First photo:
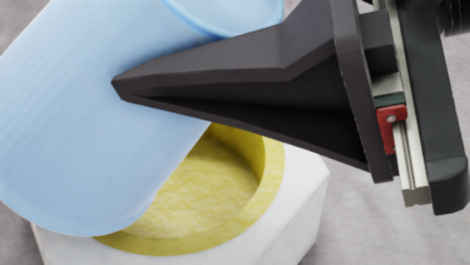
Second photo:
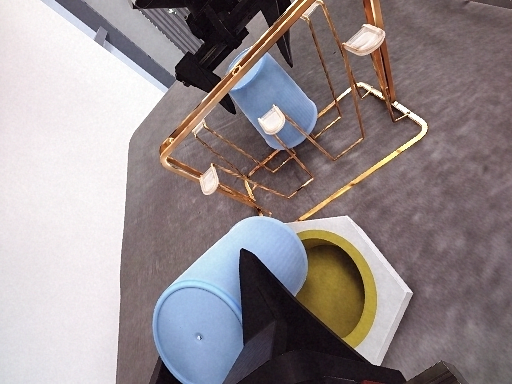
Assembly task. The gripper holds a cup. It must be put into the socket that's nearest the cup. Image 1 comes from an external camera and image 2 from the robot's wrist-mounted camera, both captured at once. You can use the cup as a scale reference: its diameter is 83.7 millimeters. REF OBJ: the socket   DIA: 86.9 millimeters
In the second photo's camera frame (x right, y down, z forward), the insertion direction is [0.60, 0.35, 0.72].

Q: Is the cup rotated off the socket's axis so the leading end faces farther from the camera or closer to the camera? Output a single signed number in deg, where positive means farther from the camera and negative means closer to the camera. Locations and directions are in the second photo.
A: 21
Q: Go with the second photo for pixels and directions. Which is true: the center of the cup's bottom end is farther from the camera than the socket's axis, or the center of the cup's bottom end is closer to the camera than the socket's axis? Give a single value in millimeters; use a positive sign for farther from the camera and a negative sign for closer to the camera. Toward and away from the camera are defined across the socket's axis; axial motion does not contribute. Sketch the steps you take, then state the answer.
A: The second photo: leading end at [262, 260], socket at [312, 286]
The first photo: leading end at [67, 140], socket at [166, 153]
Let g be the gap along the axis, d the offset away from the second photo's camera, and s the offset downward in the second photo
s ≈ -15.3 mm
In the second photo it looks 45.5 mm out along the axis: 0.4 g + 0.91 d + 0.08 s = 45.5
In the first photo it looks 6.8 mm out along the axis: 0.62 g - 0.53 d - 0.58 s = 6.8
Solving: g = 29.5 mm, d = 38.4 mm
So: 38.4
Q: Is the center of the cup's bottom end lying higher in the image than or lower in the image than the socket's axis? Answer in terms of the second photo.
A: higher
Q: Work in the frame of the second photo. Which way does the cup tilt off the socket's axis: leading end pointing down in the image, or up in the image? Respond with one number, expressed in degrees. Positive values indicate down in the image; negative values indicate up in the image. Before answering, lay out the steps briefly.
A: Leading end at [262, 260]
50 mm back along its center line: [242, 284]
If it were straight, that would be at [225, 252]
The difference has a component of 28.8 px down in the image
At about 1.42 px/mm, that's 28.8 / 1.42 = 20.3 mm
Its tail end leans asin(20.3 / 50) = 24° that way, so its leading end points up in the image
So: -24
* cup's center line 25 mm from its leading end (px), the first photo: [95, 107]
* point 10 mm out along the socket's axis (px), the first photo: [165, 138]
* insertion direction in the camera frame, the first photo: [-0.04, 0.64, 0.77]
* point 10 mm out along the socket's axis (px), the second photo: [307, 285]
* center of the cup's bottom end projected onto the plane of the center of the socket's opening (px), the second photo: [278, 263]
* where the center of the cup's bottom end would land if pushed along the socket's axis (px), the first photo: [75, 184]
